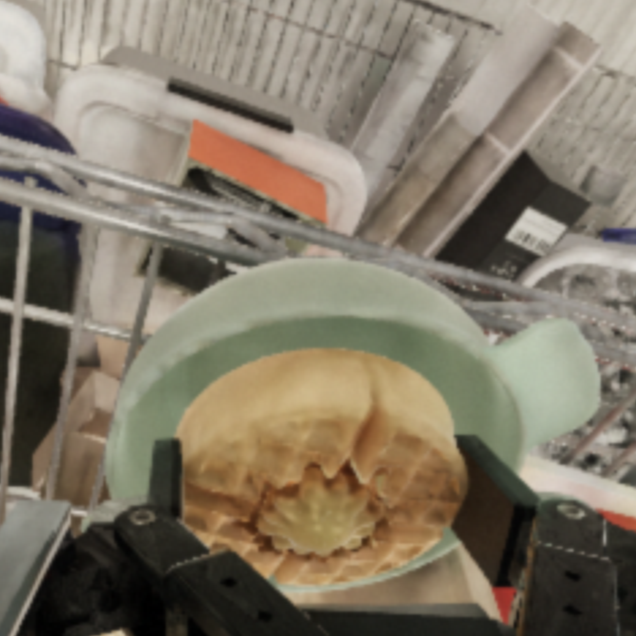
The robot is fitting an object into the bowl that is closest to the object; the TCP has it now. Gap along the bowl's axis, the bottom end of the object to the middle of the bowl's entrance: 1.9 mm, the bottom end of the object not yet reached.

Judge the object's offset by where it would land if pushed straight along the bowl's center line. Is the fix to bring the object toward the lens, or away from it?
Away from the lens, 16 mm.

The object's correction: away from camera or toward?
Away from the camera.

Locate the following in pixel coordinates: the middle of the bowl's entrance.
[308, 482]

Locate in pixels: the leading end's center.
[309, 449]

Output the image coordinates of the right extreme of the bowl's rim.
[517, 457]

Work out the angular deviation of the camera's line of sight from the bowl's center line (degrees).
49.4°

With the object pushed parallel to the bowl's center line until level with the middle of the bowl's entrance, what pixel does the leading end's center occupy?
[308, 444]

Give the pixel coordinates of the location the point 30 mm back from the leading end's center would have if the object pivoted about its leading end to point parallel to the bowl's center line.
[321, 539]

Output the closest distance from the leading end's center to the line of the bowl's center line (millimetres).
16 mm
